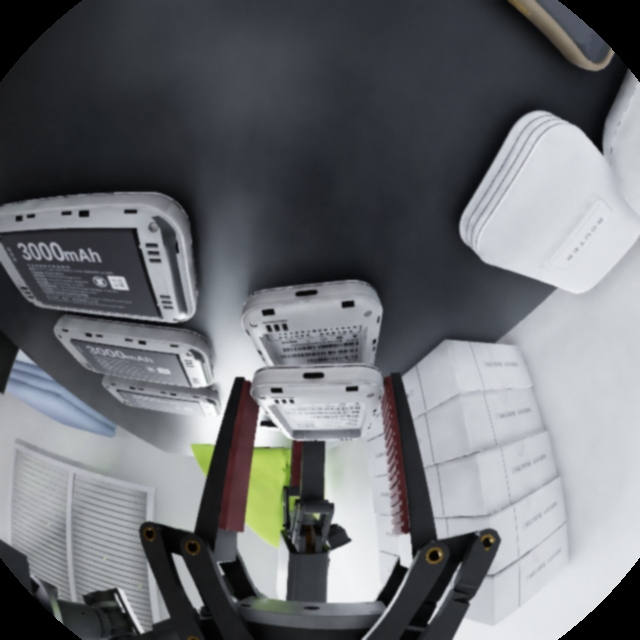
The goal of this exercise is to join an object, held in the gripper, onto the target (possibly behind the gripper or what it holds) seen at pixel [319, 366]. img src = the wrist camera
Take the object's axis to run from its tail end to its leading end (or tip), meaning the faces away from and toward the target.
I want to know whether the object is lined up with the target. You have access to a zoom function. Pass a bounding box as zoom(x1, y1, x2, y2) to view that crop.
zoom(190, 250, 420, 480)
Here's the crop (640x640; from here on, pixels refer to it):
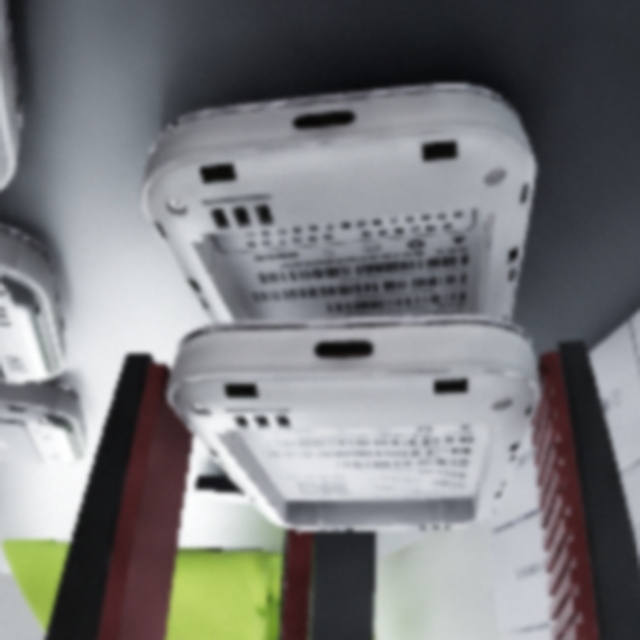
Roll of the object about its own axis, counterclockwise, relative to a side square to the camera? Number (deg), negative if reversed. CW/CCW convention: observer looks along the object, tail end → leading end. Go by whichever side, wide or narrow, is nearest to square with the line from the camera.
+4
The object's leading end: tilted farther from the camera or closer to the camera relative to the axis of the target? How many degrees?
Farther, 2°
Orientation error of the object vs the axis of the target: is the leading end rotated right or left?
Right
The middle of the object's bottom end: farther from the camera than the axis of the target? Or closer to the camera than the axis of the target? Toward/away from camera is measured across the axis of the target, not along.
Farther
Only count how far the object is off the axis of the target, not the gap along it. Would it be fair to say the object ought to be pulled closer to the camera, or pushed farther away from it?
pulled
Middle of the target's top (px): (361, 322)
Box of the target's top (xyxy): [136, 149, 527, 413]
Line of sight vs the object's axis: 70°
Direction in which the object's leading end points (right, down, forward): [0.00, -0.80, 0.60]
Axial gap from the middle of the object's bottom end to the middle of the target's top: 13.6 mm
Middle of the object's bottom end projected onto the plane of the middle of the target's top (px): (365, 366)
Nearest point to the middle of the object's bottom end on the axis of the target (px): (365, 386)
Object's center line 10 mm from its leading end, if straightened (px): (371, 466)
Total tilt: 4°
